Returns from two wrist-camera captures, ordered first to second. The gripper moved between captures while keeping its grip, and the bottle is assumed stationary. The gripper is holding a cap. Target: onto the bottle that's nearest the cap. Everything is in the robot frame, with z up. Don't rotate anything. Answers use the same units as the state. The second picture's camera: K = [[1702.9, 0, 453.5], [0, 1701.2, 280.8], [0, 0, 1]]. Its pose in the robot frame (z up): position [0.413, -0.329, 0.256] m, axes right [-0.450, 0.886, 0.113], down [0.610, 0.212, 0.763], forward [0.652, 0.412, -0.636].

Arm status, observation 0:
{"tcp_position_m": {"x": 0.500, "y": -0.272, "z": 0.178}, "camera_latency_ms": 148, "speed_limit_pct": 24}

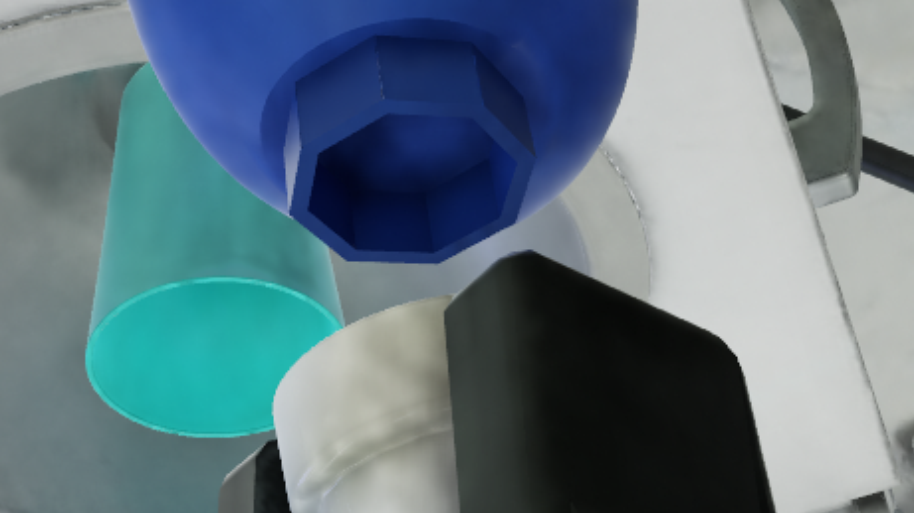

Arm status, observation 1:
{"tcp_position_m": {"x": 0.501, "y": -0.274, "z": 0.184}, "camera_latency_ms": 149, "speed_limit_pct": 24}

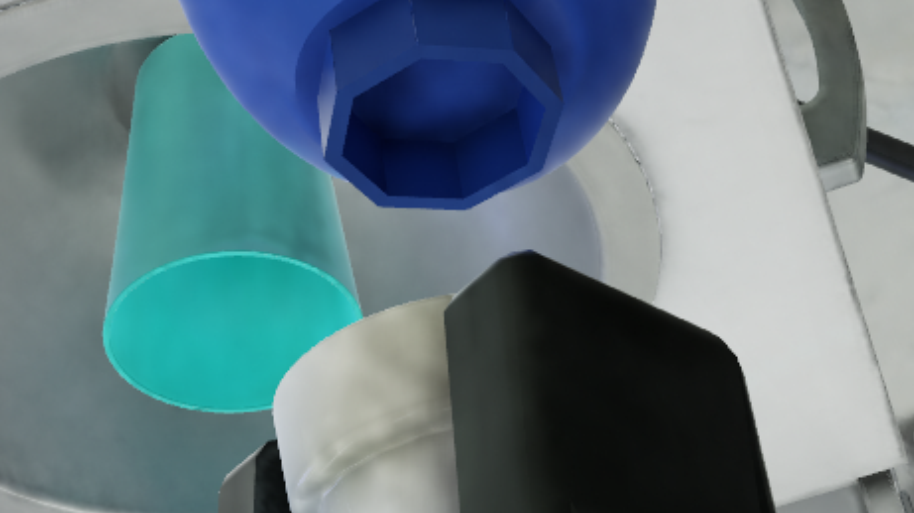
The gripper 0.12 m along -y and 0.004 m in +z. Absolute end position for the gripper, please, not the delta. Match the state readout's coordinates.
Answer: {"x": 0.501, "y": -0.394, "z": 0.188}
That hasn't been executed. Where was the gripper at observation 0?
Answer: {"x": 0.500, "y": -0.272, "z": 0.178}
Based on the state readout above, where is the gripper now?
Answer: {"x": 0.501, "y": -0.274, "z": 0.184}
